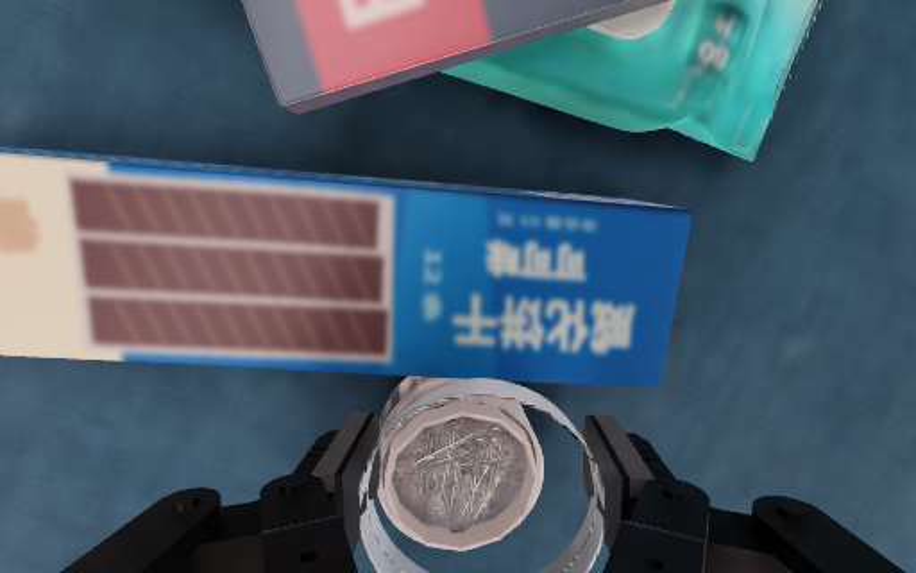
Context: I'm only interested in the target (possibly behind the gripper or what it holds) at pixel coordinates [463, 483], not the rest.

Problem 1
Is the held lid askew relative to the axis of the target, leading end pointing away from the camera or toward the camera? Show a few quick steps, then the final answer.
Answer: If it were straight, the held lid would be seen about 34° from end-on
It's seen about 28° from end-on
Its back end leans 34 - 28 = 6° toward the camera, so its leading end points away from the camera
Final answer: Away
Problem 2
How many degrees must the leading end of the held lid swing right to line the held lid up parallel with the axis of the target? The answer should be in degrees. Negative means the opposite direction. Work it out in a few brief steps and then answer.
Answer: Leading end at [480, 484]
10 mm back along its center line: [480, 505]
If it were straight, that would be at [486, 508]
The difference has a component of 5.2 px left
At about 4.16 px/mm, that's 5.2 / 4.16 = 1.2 mm
Its back end leans asin(1.2 / 10) = 7° that way, so its leading end points right
Final answer: -7
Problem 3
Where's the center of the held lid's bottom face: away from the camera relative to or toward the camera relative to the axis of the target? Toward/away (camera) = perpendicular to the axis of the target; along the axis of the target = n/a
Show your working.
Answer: Leading end at [480, 484], target at [463, 483]
Gap along the axis ≈ 33.1 mm
Pushed straight on, it lands at [465, 424]
Its miss has a component of 57.3 px toward the camera
Scale that way ≈ 2.79 px/mm
Offset = 57.3 / 2.79 = 20.5 mm
Final answer: Toward
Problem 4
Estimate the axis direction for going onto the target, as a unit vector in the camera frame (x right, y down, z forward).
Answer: [-0.11, -0.23, 0.97]
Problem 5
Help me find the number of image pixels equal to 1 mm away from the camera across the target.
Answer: 2.7
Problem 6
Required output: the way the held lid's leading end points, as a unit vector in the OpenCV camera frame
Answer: [0.04, -0.15, 0.99]
